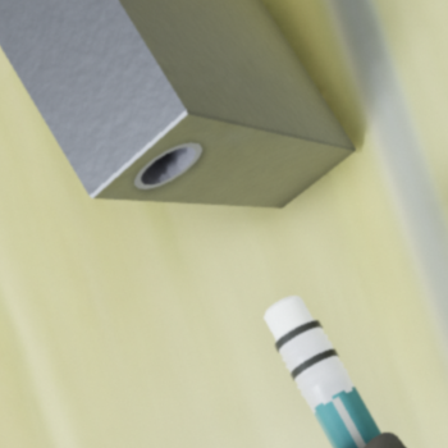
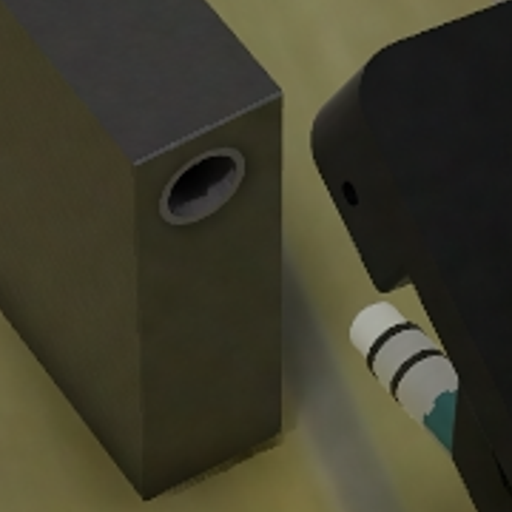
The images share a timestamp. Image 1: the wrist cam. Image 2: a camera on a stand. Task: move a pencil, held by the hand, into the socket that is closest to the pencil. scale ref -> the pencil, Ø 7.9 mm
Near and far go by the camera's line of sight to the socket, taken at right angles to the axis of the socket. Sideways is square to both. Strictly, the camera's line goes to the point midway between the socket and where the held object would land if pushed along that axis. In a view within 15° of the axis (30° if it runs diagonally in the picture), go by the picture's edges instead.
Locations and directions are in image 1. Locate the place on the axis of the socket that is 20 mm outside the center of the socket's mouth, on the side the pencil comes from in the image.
(231, 269)
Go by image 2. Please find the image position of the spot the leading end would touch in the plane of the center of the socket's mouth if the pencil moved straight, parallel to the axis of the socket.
(236, 160)
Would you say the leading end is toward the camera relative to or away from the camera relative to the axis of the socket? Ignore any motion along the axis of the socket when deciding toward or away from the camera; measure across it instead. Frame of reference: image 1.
toward
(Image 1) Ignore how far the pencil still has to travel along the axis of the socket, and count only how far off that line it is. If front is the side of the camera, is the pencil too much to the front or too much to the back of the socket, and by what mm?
Too much to the front, 3.8 mm.
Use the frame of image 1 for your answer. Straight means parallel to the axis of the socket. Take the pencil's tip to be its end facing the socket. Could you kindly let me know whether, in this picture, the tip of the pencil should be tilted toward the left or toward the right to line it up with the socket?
The tip should be tilted toward the left.
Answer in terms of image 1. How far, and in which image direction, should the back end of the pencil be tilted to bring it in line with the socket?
2.2° to the right
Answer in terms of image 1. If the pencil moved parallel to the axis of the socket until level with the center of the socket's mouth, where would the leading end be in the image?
(184, 146)
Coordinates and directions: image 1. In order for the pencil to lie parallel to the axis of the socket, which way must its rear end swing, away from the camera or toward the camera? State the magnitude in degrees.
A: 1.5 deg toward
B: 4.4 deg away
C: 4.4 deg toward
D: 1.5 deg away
B
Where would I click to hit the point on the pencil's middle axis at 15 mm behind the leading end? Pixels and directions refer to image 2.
(439, 399)
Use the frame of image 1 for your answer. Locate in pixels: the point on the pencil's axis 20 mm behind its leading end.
(343, 416)
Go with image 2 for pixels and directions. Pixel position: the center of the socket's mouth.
(202, 186)
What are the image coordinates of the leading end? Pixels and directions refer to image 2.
(369, 320)
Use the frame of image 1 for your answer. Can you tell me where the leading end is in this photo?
(280, 304)
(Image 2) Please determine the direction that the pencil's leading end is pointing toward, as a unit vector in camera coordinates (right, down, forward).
[-0.50, -0.58, 0.64]
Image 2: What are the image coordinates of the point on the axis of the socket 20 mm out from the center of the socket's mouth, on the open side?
(289, 293)
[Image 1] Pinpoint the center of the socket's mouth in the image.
(168, 166)
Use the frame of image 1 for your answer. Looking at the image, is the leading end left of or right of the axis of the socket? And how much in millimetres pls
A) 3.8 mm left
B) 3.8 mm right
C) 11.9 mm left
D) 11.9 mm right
B
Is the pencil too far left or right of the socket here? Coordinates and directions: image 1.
right
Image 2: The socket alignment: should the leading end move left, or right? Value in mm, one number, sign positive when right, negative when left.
-5.3
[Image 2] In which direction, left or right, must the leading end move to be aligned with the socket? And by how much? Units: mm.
left, 5.3 mm
